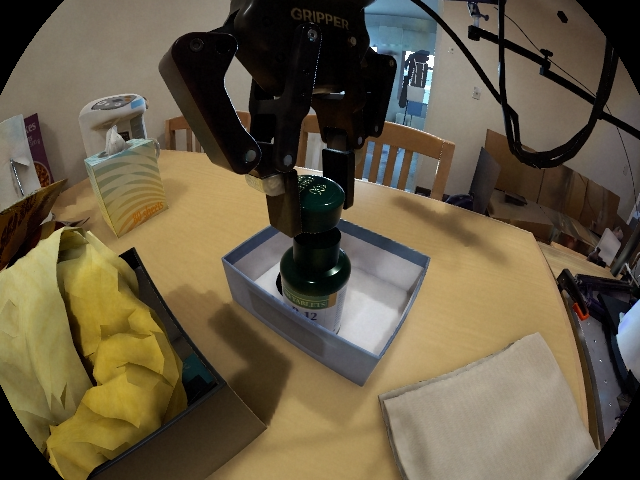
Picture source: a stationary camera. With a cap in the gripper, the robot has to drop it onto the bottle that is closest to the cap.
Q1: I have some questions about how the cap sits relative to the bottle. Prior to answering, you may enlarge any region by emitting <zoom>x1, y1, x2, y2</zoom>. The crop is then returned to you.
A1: <zoom>240, 150, 370, 280</zoom>
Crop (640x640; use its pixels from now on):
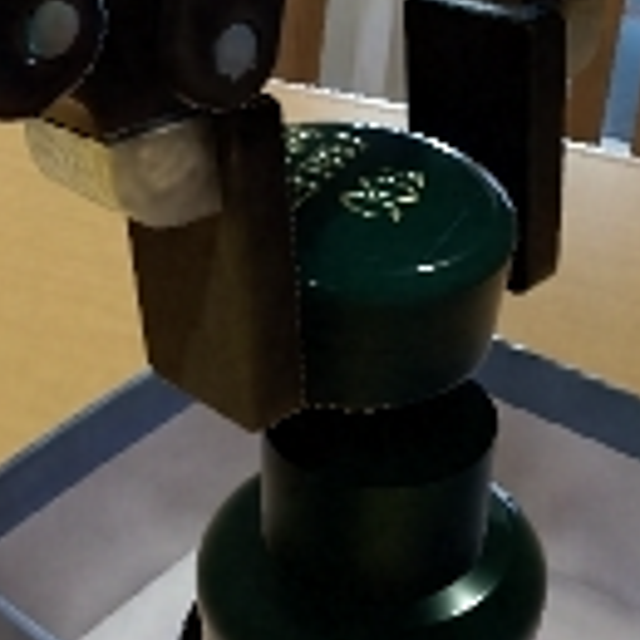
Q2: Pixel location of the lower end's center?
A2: [341, 310]
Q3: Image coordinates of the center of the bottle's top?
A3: [379, 413]
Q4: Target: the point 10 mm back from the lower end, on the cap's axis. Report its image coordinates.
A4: [349, 245]
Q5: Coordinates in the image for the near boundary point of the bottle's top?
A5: [378, 489]
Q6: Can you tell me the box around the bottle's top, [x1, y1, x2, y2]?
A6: [259, 349, 498, 488]
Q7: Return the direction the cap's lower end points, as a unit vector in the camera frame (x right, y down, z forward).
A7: [-0.12, 0.73, 0.68]
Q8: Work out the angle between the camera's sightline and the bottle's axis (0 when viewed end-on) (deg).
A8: 55
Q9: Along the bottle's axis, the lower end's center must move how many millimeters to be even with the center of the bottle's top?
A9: 11.9 mm
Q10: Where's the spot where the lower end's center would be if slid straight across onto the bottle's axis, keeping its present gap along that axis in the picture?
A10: [383, 335]
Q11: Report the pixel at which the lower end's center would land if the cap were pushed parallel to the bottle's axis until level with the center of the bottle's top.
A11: [339, 387]
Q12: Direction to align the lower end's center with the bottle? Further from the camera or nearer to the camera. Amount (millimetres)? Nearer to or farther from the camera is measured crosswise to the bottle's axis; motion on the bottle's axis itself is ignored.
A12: 5.6 mm nearer
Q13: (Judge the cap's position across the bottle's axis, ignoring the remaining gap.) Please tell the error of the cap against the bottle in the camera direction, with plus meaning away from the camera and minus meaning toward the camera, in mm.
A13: +5.6 mm
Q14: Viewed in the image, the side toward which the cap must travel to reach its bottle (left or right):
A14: Right
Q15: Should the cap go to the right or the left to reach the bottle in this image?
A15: The right
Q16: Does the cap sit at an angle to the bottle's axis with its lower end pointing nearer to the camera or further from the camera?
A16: further
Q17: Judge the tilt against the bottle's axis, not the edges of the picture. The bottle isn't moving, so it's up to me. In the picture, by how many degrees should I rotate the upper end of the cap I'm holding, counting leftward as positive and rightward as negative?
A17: 4°
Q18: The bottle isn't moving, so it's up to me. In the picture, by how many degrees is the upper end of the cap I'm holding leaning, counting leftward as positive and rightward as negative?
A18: -4°
